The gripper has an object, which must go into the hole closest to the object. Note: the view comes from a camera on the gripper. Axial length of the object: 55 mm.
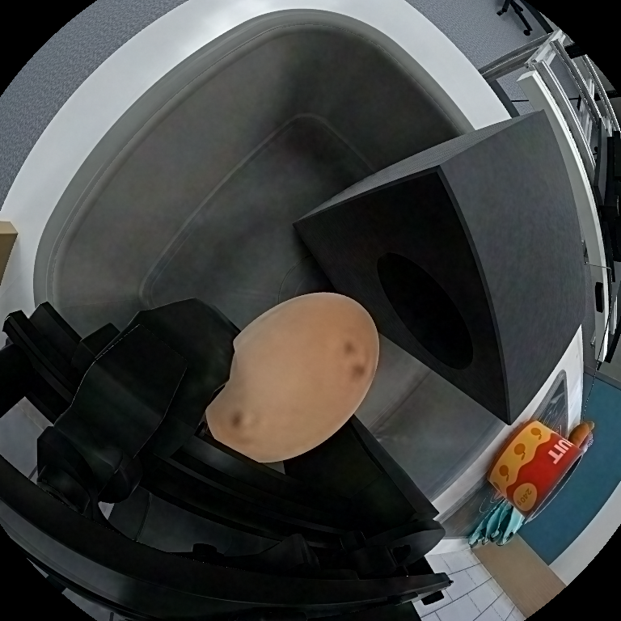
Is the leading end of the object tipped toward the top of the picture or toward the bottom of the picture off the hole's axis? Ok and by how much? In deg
up, 8 degrees

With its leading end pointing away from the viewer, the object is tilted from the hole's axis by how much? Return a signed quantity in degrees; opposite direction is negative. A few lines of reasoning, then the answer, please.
If it were straight, the object would be seen about 78° from end-on
It's seen about 82° from end-on
Its tail end leans 82 - 78 = 4° away from the viewer, so its leading end points toward the viewer
Answer: -4

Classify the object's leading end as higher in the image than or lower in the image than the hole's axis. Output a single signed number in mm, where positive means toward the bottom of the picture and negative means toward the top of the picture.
-11.2

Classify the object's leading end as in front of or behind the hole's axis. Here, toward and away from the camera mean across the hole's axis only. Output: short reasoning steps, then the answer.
Leading end at (363, 307), hole at (422, 314)
Gap along the axis ≈ 10.8 mm
Pushed straight in, it lands at (393, 283)
Its miss has a component of 3.1 px away from the viewer
Scale that way ≈ 1.33 px/mm
Offset = 3.1 / 1.33 = 2.3 mm
Answer: behind
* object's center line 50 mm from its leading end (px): (237, 432)
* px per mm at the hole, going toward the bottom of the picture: 3.8
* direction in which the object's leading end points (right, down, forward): [0.70, -0.72, 0.00]
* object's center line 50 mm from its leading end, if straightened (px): (215, 415)
